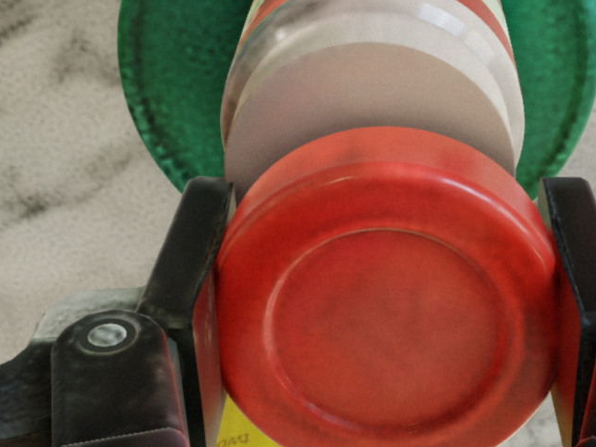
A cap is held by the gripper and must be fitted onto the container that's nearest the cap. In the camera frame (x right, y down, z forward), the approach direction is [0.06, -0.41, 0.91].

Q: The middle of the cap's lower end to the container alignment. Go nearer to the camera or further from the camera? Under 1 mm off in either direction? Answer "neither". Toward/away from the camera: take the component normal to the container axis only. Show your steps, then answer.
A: Leading end at [386, 278], container at [368, 177]
Gap along the axis ≈ 9.0 mm
Pushed straight on, it lands at [387, 242]
Its miss has a component of 64.4 px further from the camera
Scale that way ≈ 6.33 px/mm
Offset = 64.4 / 6.33 = 10.2 mm
Answer: nearer

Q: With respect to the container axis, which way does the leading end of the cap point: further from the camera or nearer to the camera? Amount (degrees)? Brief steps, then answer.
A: Leading end at [386, 278]
10 mm back along its center line: [384, 319]
If it were straight, that would be at [385, 323]
The difference has a component of 4.2 px nearer to the camera
At about 6.69 px/mm, that's 4.2 / 6.69 = 0.6 mm
Its back end leans asin(0.6 / 10) = 3° that way, so its leading end points further from the camera
Answer: further, 3°

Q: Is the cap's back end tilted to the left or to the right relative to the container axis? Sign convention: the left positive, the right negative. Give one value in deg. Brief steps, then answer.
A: Leading end at [386, 278]
10 mm back along its center line: [384, 319]
If it were straight, that would be at [385, 323]
The difference has a component of 0.8 px to the left
At about 8.1 px/mm, that's 0.8 / 8.1 = 0.1 mm
Its back end leans asin(0.1 / 10) = 1° that way, so its leading end points to the right
Answer: 1
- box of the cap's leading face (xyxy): [221, 125, 553, 416]
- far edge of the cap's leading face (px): [381, 417]
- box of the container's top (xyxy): [223, 41, 516, 298]
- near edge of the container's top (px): [372, 39]
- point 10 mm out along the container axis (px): [366, 214]
